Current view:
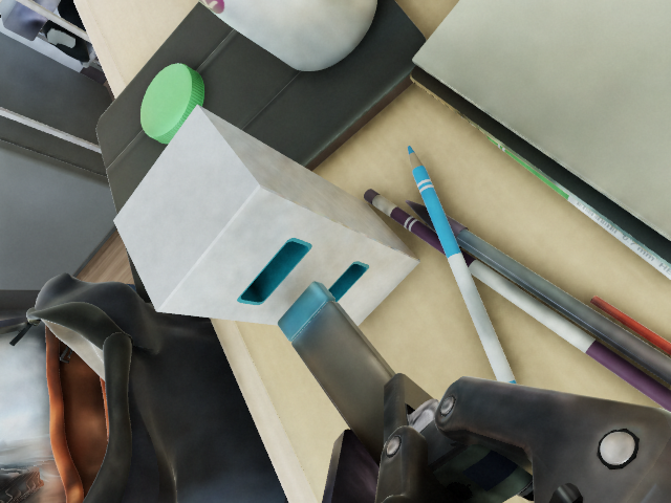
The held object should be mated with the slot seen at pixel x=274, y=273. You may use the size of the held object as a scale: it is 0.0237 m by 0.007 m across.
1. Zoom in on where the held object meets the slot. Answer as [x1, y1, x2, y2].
[190, 210, 440, 460]
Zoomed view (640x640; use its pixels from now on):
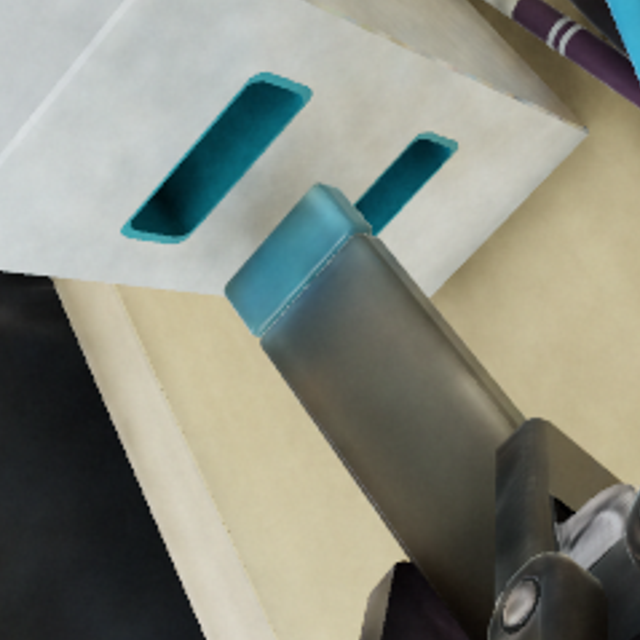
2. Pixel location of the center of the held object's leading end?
(277, 236)
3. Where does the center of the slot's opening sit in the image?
(217, 162)
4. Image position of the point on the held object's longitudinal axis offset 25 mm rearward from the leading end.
(371, 360)
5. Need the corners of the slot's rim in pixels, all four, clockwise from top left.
(254, 77), (309, 97), (184, 239), (124, 228)
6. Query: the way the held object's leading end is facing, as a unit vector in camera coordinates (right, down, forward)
[-0.57, -0.65, 0.50]
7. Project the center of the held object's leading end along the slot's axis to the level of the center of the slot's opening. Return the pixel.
(258, 208)
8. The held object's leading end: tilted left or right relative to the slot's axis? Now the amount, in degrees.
2° left
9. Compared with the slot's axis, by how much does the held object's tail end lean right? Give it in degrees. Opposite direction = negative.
2
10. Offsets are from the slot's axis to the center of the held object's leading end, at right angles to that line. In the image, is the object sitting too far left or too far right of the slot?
Right
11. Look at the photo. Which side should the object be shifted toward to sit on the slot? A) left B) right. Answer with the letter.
A
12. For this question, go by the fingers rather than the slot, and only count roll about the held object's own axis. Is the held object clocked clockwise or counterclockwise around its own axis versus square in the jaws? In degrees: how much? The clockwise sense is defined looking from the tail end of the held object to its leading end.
2° clockwise
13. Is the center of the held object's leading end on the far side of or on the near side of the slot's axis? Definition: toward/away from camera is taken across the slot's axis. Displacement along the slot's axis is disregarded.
far side
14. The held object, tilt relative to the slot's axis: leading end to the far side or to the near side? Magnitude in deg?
0°
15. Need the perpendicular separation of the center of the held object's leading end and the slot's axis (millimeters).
17
